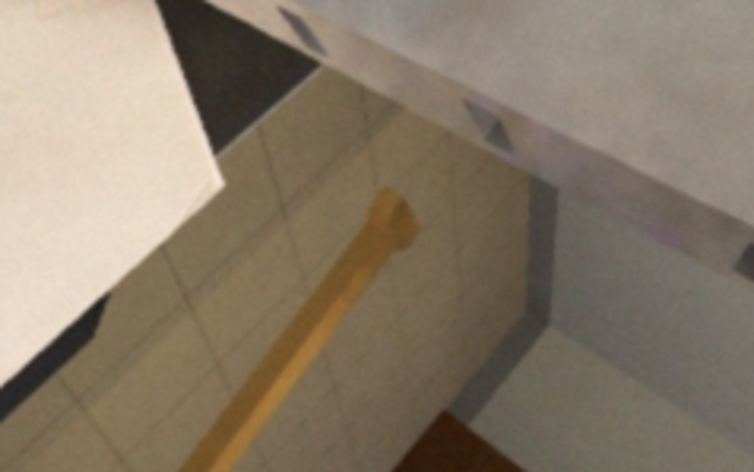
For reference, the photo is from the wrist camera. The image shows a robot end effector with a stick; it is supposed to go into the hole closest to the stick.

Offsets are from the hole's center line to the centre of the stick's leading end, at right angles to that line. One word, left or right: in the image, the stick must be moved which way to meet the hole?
right

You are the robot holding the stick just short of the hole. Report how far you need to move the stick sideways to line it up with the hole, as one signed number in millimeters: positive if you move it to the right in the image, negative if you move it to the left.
+3.2 mm

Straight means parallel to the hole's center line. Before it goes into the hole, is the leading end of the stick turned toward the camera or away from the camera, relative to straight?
away

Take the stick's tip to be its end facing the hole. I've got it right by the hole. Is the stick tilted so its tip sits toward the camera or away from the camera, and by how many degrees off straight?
Tip away from the camera, 4°
